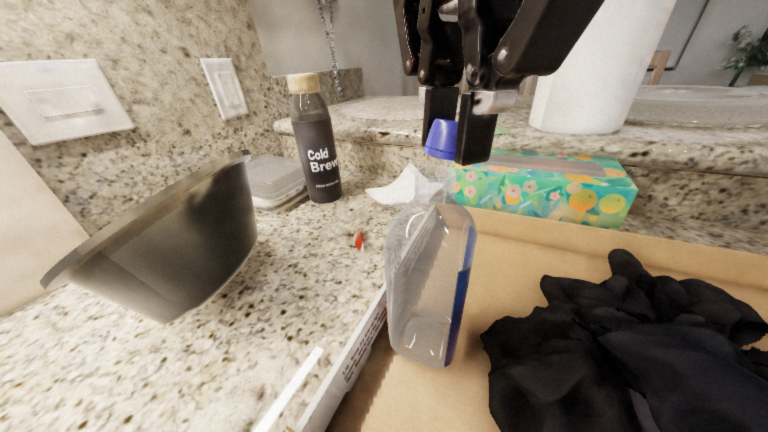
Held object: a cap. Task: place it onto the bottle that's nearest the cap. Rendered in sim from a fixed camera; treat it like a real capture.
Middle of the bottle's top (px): [435, 172]
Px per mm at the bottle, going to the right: 1.6
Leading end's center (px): [447, 156]
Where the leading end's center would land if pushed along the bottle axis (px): [447, 164]
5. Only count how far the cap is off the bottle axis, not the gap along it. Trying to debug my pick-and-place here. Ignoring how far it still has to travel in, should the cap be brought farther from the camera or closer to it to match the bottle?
Closer
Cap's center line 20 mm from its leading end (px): [455, 124]
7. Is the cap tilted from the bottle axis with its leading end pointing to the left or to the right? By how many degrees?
Left, 10.0°
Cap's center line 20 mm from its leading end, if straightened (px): [450, 124]
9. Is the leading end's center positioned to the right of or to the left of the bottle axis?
Right
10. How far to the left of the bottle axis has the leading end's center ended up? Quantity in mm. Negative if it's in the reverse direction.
-7
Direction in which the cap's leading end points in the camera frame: [-0.14, 0.90, 0.42]
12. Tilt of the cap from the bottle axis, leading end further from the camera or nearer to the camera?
Nearer
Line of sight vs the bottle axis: 67.3°
